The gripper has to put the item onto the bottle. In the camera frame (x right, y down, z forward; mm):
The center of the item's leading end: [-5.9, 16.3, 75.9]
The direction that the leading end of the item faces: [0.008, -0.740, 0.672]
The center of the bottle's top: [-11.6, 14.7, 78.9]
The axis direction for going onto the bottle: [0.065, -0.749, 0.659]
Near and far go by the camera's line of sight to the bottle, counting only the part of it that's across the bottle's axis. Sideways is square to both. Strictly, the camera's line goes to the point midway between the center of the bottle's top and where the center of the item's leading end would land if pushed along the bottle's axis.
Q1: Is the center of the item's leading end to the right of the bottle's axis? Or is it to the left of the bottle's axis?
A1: right

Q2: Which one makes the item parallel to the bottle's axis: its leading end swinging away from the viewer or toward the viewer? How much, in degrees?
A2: toward, 1 degree

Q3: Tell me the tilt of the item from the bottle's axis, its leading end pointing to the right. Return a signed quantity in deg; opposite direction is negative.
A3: -3

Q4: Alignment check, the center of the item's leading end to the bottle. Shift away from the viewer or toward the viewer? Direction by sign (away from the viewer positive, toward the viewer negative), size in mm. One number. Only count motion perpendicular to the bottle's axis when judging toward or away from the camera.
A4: +2
